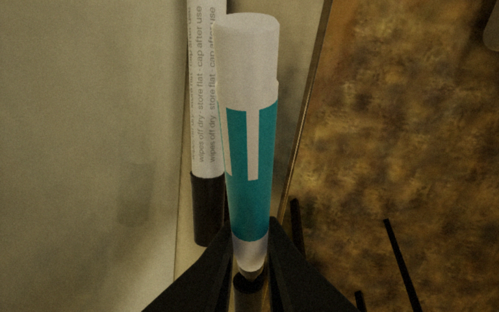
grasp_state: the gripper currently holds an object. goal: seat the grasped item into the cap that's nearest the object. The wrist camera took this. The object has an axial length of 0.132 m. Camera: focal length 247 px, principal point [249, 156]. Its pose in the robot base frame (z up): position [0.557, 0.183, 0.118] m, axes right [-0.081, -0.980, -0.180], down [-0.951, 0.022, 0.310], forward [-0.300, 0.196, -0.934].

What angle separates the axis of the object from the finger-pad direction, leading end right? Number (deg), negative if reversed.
+1

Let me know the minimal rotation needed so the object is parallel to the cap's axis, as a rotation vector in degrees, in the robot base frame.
[2, 23, 3]

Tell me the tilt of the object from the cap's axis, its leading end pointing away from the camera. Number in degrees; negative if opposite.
+24

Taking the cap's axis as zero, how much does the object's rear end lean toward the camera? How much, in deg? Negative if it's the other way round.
+24

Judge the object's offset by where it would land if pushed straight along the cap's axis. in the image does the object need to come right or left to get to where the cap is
left

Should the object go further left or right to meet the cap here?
left

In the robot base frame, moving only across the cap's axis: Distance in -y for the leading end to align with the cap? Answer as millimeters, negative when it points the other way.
-1.6

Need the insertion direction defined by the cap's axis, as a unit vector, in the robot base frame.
[-1.00, 0.09, 0.00]

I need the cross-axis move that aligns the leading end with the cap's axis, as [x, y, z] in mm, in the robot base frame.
[0.1, 1.6, -0.2]

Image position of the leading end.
[251, 280]

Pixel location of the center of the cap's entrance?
[248, 281]

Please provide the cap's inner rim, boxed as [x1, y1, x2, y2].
[235, 271, 260, 291]

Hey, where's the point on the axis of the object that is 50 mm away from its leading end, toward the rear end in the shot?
[250, 232]

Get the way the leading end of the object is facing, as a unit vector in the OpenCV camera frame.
[0.01, 0.74, 0.67]

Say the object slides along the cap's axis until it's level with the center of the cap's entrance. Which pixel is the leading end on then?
[250, 281]

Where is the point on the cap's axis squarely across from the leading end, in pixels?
[248, 279]
